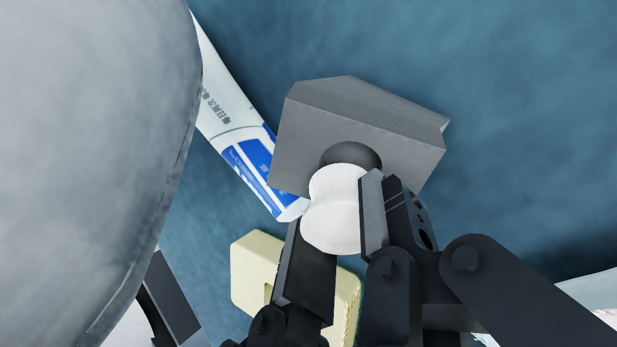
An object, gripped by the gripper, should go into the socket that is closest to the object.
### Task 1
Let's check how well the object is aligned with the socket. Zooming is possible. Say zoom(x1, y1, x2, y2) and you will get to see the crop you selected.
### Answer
zoom(250, 100, 420, 270)
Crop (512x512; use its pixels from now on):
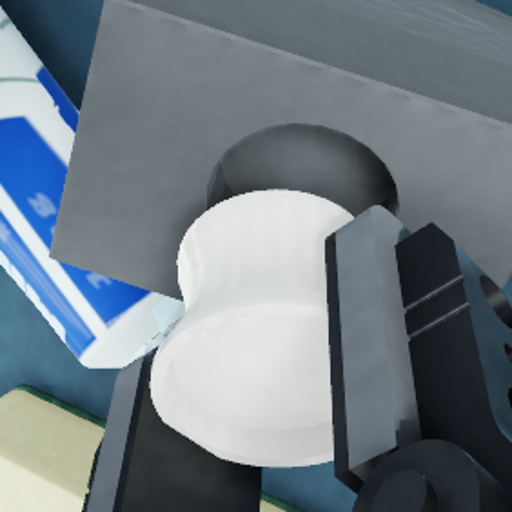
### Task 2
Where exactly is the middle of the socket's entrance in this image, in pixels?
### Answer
(301, 206)
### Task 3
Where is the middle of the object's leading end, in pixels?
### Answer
(275, 264)
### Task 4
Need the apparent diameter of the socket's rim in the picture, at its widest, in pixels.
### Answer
194 px
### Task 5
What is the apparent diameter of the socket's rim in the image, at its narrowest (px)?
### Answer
157 px
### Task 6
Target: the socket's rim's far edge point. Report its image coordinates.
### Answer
(288, 279)
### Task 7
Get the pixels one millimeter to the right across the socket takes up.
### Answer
6.7
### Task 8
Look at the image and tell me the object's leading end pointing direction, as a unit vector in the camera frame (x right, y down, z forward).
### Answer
[0.06, -0.66, 0.75]
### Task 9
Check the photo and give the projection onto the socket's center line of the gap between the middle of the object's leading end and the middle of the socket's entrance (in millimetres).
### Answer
15.4 mm
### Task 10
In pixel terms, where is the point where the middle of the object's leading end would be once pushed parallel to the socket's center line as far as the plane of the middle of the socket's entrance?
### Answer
(286, 201)
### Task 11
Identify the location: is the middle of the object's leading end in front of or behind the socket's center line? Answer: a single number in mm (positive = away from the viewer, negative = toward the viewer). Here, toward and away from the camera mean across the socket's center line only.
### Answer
-0.6
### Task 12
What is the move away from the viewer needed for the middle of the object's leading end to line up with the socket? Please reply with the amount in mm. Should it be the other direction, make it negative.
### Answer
0.6
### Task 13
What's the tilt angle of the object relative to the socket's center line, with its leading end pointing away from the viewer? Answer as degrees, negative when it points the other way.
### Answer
-5
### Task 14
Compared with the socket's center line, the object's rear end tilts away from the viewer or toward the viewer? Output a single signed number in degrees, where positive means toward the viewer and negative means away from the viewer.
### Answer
-5
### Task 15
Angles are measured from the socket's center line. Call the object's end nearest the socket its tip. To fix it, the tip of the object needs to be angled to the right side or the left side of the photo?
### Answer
It needs to be angled to the right side.
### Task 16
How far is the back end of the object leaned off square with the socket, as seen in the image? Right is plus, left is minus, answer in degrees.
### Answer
8°
